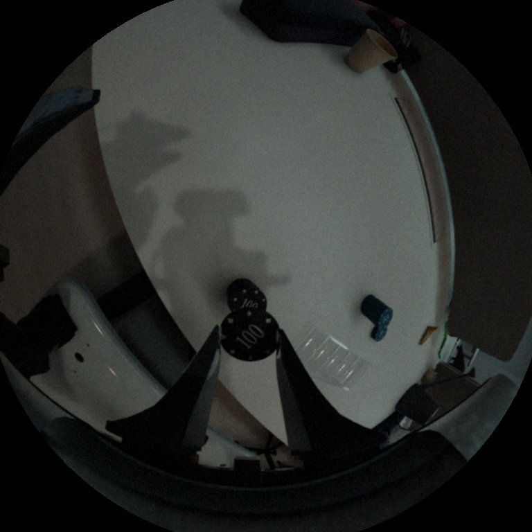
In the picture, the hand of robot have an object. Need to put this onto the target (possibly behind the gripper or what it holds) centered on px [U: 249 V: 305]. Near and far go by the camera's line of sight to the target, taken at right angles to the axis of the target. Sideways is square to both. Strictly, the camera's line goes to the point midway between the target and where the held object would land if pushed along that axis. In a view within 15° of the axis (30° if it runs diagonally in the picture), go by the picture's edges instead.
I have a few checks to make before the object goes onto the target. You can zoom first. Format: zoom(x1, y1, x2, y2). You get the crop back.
zoom(160, 240, 330, 410)
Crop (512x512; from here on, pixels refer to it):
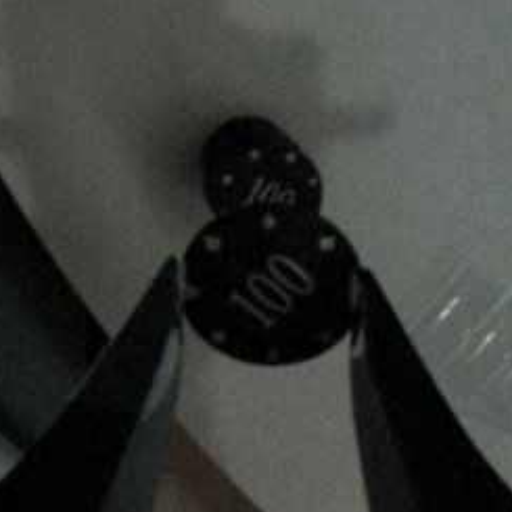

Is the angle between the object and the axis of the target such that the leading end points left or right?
right

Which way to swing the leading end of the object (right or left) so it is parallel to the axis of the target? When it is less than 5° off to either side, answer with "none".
left

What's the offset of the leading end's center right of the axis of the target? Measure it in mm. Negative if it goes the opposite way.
-9.8

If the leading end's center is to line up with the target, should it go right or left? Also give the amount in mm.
right, 9.8 mm

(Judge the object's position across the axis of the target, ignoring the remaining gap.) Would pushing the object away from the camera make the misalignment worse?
No

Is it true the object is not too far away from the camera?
Yes
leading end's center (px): [271, 286]
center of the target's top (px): [268, 197]
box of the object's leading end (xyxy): [180, 202, 362, 358]
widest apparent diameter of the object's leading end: 182 px
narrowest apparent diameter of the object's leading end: 155 px
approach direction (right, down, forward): [-0.29, -0.20, 0.94]
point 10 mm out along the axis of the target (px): [275, 209]
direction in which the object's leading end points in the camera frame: [-0.06, -0.15, 0.99]
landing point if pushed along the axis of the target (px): [220, 165]
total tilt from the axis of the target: 13.8°
